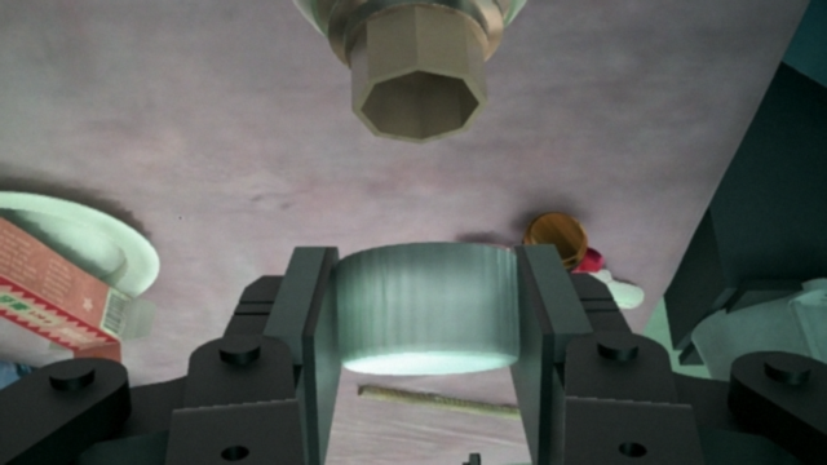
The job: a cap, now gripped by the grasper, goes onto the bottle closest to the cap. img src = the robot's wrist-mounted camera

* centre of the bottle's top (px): (420, 107)
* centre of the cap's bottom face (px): (426, 262)
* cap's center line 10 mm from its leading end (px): (429, 325)
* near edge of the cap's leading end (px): (425, 241)
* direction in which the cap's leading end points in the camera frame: [-0.03, -0.97, 0.25]
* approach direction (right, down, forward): [-0.04, -0.88, 0.47]
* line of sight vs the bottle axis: 55°
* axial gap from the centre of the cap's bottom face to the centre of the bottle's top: 29.9 mm
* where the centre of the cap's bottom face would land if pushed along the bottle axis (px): (418, 107)

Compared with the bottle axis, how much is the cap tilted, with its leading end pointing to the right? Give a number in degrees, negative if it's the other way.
1

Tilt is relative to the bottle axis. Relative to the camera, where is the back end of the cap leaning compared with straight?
Away from the camera
